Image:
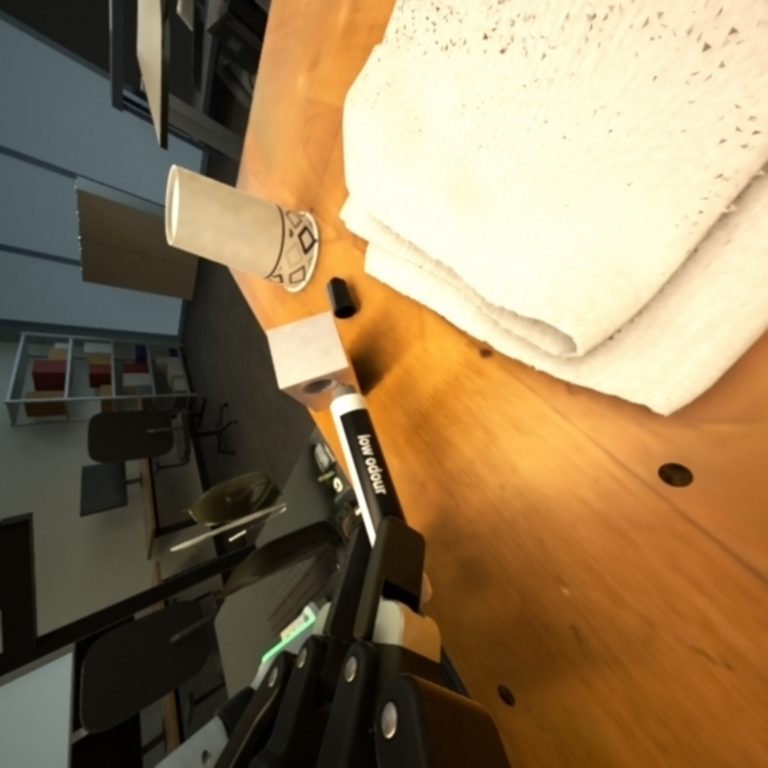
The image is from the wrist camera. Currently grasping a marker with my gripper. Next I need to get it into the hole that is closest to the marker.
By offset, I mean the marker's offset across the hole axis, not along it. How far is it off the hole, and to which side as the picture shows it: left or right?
12 mm to the right
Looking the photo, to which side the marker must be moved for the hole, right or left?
Left
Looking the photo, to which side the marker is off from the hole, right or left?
Right
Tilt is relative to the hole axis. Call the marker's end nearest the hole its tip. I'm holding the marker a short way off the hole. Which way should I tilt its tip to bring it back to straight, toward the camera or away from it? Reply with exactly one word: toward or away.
toward
